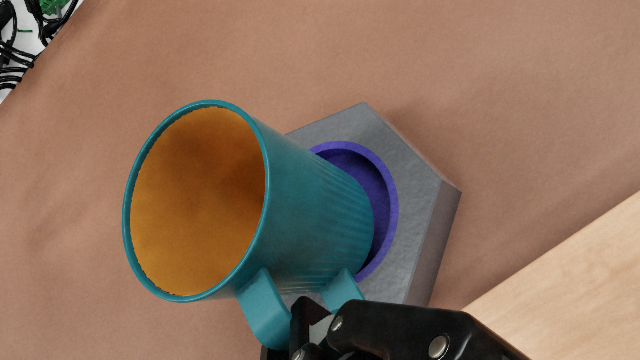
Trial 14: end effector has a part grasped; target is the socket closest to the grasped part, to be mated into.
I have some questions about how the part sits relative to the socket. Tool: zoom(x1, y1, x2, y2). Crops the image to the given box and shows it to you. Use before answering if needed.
zoom(120, 50, 430, 360)
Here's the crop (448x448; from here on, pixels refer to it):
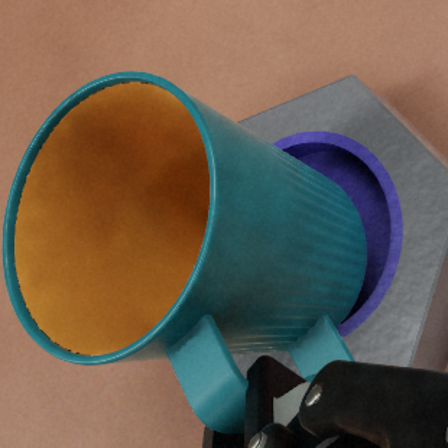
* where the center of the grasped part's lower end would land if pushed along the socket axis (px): [288, 259]
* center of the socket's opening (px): [300, 236]
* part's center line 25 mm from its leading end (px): [250, 249]
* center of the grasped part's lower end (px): [287, 258]

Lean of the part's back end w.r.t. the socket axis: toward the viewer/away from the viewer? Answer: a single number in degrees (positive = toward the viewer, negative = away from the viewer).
0

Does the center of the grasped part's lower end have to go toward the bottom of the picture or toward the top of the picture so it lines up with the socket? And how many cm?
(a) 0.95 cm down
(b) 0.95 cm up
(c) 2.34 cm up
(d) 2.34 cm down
b

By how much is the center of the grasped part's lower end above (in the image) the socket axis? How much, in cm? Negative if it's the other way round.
-0.95
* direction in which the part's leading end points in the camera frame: [0.53, 0.21, 0.82]

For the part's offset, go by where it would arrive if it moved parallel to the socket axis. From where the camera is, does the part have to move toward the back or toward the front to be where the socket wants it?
front

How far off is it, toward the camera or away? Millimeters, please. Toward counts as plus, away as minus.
-2.8 mm
